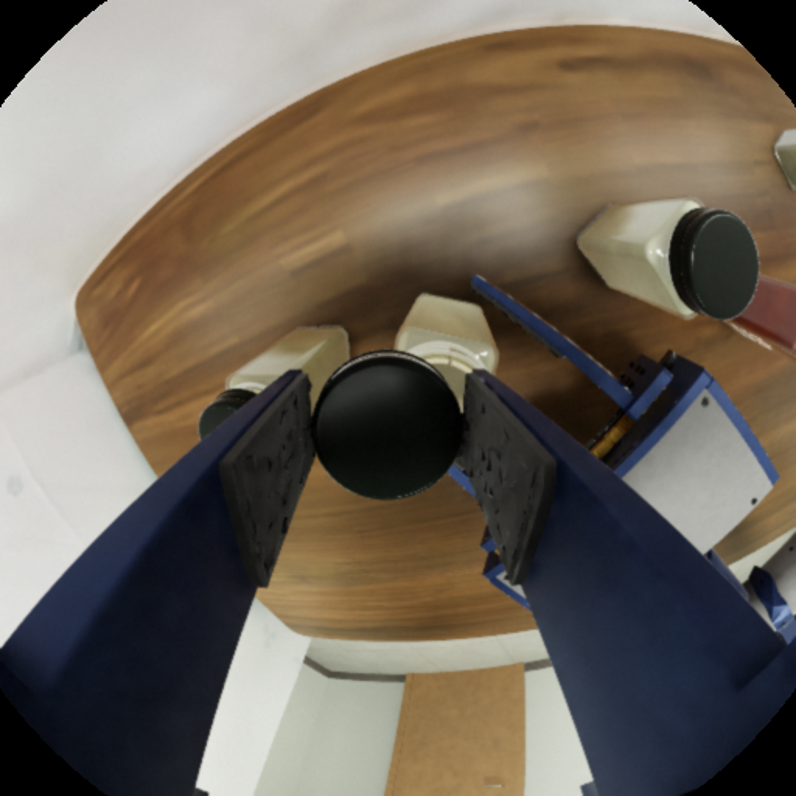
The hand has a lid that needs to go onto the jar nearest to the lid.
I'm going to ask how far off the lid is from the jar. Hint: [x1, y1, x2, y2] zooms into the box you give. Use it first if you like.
[220, 220, 550, 550]
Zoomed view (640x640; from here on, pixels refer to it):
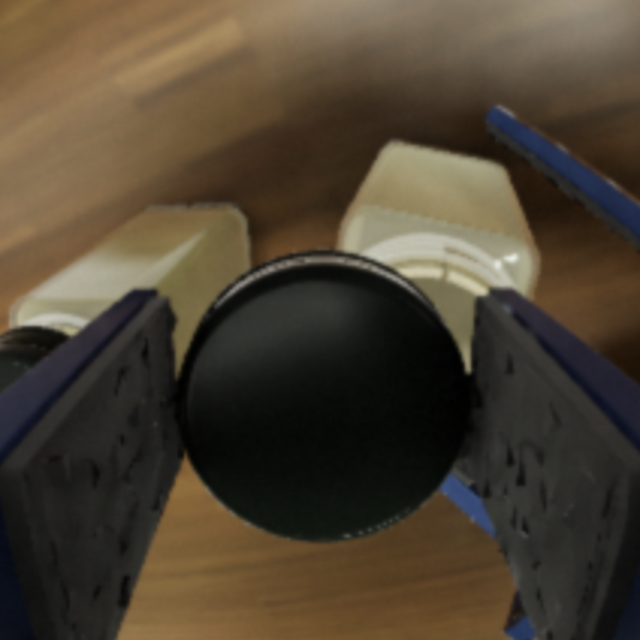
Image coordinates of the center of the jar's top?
[421, 362]
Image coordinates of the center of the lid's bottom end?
[322, 387]
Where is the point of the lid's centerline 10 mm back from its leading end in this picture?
[323, 409]
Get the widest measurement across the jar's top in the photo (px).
203 px
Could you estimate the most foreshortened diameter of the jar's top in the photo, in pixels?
180 px
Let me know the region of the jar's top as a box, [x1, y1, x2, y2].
[320, 265, 523, 446]
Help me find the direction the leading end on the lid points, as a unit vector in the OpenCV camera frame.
[-0.05, -0.23, 0.97]
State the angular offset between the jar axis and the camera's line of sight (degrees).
28°
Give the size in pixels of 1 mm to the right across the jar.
5.7
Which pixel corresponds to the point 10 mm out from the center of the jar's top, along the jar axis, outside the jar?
[418, 391]
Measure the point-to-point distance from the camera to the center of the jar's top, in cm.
11.5 cm
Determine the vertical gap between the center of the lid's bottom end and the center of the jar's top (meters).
0.017 m
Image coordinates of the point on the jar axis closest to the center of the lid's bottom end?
[415, 416]
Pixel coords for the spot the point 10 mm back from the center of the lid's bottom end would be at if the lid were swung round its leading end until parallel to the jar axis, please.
[309, 424]
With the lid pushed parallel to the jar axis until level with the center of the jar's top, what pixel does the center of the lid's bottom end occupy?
[340, 337]
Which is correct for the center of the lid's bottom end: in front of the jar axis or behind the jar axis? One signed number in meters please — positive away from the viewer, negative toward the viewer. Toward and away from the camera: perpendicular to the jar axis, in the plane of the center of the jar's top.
-0.001
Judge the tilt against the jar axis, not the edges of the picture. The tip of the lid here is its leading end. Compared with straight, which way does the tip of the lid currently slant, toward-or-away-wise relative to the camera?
Away from the camera
